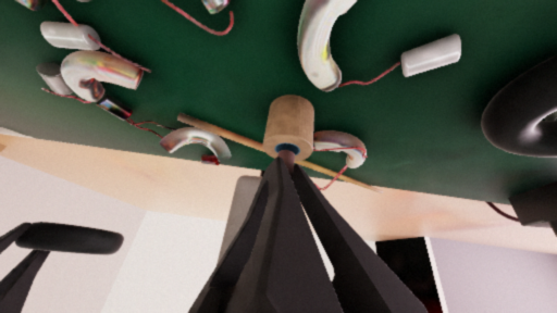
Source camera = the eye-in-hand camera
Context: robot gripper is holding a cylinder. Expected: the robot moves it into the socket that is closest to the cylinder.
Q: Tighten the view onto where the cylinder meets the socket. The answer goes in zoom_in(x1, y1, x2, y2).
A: zoom_in(220, 100, 330, 210)
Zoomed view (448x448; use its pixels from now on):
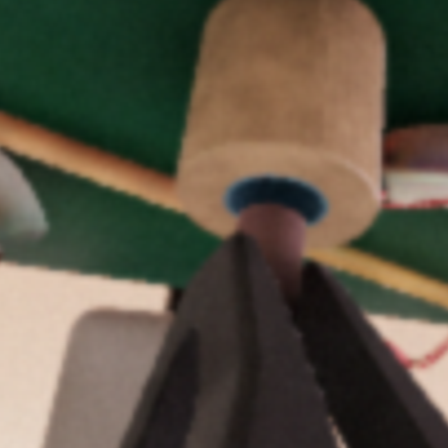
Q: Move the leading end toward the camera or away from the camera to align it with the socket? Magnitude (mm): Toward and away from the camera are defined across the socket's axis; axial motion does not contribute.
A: Toward, 0.5 mm
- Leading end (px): [272, 220]
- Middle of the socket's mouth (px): [275, 204]
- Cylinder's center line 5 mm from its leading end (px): [268, 248]
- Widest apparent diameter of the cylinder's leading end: 70 px
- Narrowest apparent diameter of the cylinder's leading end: 40 px
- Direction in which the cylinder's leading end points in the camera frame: [0.15, -0.82, 0.55]
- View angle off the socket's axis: 59°
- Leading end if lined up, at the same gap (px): [274, 219]
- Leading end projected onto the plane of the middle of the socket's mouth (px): [273, 205]
